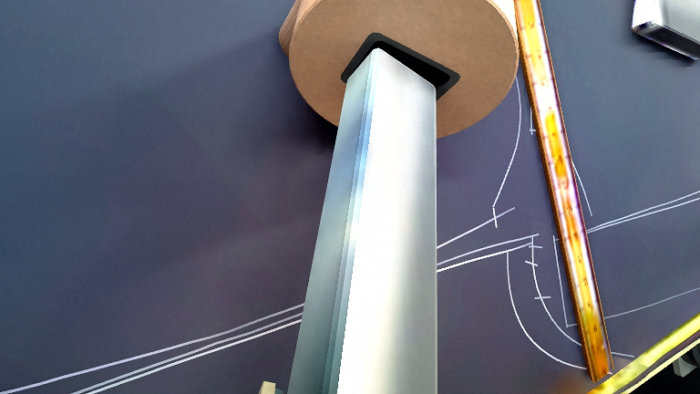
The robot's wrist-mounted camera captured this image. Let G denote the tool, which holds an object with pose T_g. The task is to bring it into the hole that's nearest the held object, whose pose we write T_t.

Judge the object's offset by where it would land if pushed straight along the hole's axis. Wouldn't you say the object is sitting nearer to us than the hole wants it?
Yes

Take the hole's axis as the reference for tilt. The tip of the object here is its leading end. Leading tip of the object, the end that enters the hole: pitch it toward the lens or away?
Toward the lens

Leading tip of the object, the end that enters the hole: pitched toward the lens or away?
Away

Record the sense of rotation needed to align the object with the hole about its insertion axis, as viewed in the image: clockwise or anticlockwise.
anticlockwise

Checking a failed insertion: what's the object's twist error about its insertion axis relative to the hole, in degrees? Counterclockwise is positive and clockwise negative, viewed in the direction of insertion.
-6°

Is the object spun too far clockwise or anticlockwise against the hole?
clockwise

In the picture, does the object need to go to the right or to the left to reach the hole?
It needs to go to the right.

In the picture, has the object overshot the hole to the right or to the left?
It has overshot to the left.
